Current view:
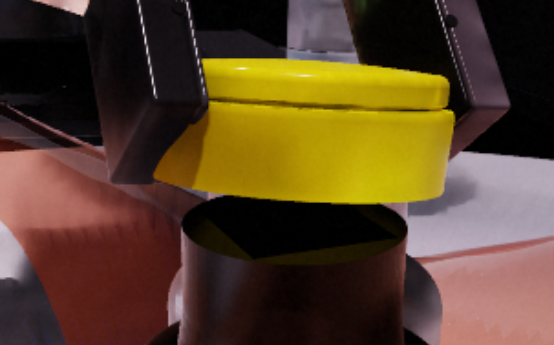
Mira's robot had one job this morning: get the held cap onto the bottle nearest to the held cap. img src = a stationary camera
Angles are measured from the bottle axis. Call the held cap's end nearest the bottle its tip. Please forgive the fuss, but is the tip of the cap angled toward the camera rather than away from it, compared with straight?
Yes
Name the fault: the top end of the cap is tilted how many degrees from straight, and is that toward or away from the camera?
10.2 degrees away from the camera
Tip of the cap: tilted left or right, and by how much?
Left by 2.5°
